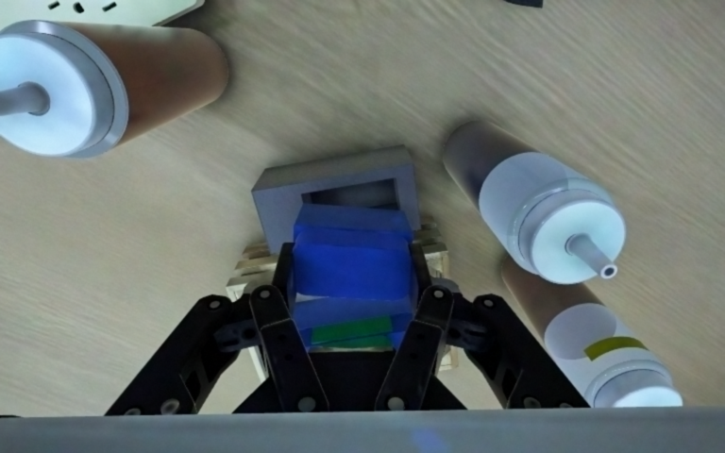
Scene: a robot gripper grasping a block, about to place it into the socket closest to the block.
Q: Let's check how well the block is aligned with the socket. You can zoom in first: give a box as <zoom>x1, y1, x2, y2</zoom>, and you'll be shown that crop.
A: <zoom>240, 150, 410, 320</zoom>
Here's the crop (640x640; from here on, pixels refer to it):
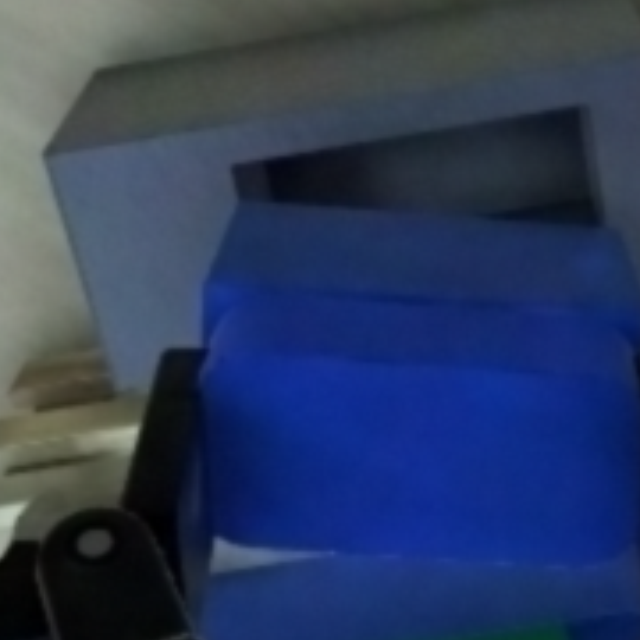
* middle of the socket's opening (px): [424, 217]
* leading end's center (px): [423, 303]
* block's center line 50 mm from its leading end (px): [422, 436]
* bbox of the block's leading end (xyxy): [230, 199, 623, 401]
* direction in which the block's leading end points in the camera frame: [-0.02, -0.35, 0.94]
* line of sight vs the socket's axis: 23 deg
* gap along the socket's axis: 24.3 mm
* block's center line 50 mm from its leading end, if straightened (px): [426, 465]
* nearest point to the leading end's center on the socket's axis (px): [426, 274]
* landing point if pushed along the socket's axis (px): [422, 244]

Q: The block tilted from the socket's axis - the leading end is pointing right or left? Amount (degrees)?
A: right, 1 deg

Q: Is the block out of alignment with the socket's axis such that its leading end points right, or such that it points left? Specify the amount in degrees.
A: right, 1 deg

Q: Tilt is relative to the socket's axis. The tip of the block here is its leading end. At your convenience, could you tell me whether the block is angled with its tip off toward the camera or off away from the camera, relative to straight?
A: Away

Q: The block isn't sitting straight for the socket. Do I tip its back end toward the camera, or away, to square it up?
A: Away

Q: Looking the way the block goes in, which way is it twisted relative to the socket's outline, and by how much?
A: Clockwise, 15°

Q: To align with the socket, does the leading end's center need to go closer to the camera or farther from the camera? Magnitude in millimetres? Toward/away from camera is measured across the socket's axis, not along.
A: closer, 5.2 mm

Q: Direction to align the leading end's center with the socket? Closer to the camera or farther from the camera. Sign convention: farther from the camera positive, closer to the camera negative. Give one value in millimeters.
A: -5.2
